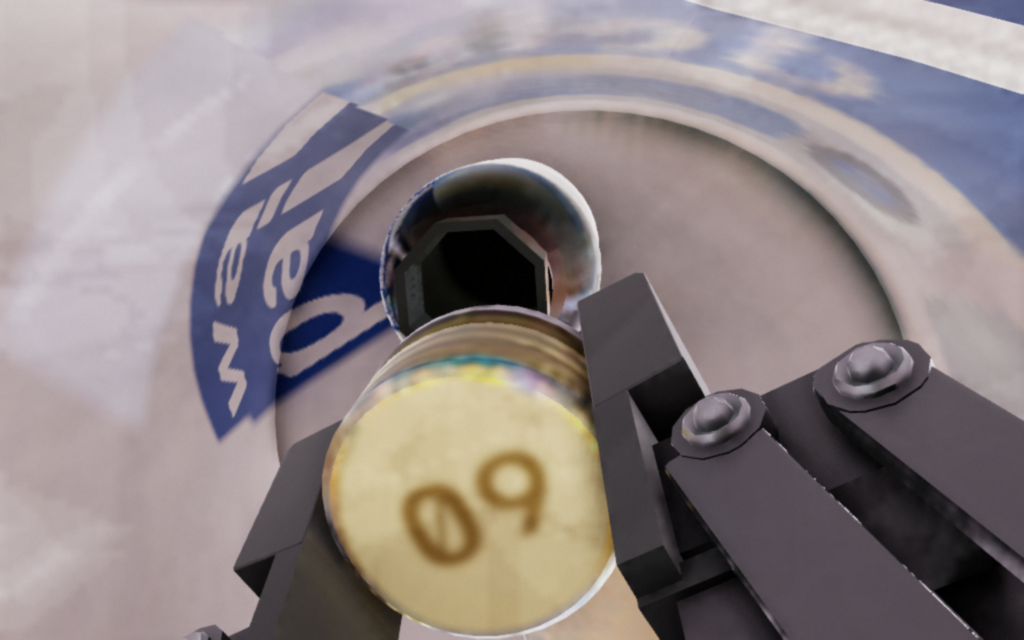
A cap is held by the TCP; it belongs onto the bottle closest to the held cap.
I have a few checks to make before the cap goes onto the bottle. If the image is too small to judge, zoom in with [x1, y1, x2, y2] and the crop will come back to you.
[160, 30, 770, 640]
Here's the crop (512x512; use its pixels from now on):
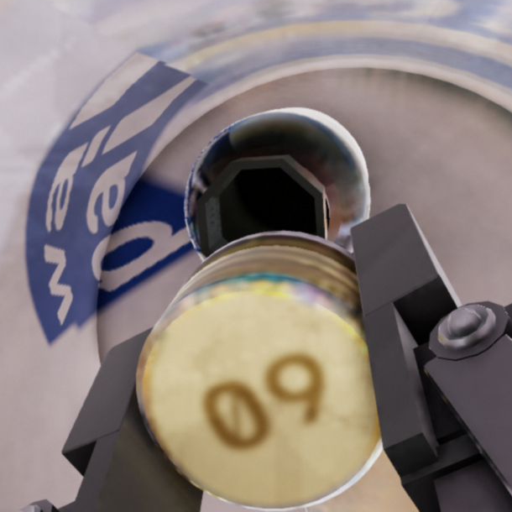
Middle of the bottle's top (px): (261,223)
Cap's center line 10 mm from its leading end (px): (273,369)
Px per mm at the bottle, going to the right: 5.9
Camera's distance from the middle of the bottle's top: 12.0 cm
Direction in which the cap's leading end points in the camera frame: [0.09, -0.28, 0.95]
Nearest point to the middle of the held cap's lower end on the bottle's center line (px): (232,259)
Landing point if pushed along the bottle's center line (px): (298,278)

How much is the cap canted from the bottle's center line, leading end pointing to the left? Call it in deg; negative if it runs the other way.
-1

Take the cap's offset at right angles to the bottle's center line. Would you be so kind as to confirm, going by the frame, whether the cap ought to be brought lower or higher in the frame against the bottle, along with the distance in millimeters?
Higher, 9 mm

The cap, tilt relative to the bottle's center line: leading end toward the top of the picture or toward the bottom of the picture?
Up

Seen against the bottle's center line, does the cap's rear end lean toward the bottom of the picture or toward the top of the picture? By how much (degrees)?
Down, 7°
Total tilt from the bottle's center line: 7°
